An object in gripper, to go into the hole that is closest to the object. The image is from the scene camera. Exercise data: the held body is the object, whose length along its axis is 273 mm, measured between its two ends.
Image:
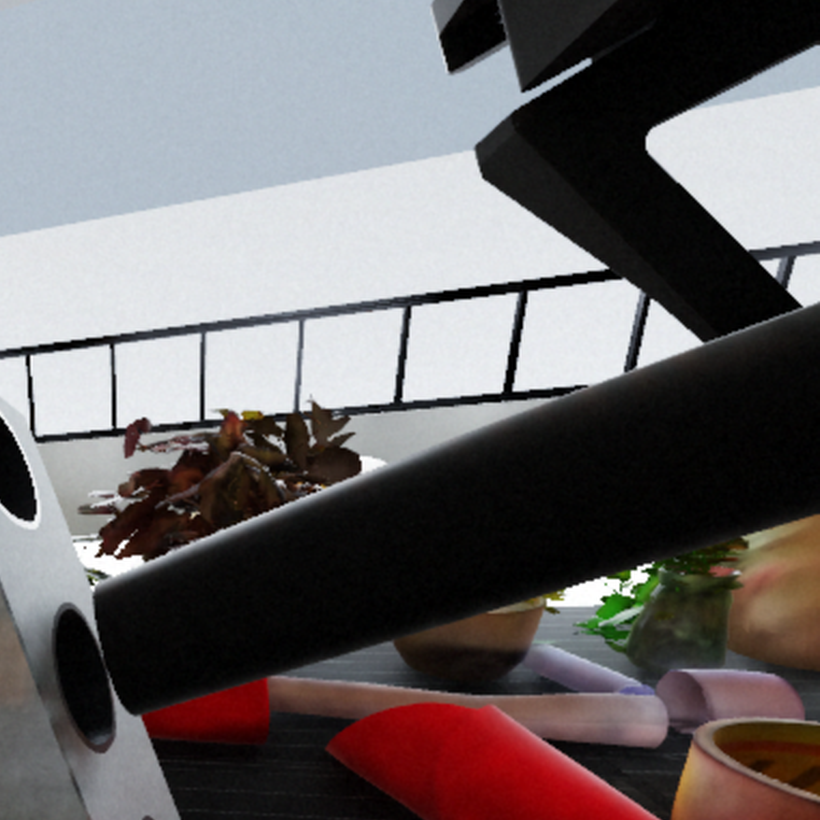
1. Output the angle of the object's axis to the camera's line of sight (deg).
78°
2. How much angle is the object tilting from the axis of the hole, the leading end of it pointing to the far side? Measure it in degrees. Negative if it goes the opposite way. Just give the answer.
2
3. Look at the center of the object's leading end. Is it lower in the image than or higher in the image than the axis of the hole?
Higher
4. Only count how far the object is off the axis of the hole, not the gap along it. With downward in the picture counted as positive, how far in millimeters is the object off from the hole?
-3.5 mm
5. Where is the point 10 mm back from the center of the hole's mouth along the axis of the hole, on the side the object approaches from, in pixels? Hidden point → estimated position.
(124, 659)
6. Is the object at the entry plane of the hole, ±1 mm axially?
No
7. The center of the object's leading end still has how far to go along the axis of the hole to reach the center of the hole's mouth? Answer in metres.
0.0095 m
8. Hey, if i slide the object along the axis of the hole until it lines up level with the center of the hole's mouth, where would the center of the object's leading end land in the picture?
(77, 660)
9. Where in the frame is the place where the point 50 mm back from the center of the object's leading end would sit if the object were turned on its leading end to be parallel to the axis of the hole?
(351, 563)
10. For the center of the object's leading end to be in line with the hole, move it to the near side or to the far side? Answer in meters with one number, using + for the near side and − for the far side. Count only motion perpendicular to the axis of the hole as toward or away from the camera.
-0.0022
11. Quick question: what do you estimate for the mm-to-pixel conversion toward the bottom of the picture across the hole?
4.2
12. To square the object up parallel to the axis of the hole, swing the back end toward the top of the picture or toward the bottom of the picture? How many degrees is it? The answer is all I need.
0°
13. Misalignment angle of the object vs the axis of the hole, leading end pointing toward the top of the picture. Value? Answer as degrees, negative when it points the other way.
0
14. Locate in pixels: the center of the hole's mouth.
(85, 673)
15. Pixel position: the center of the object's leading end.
(115, 646)
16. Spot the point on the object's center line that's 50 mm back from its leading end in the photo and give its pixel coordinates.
(353, 564)
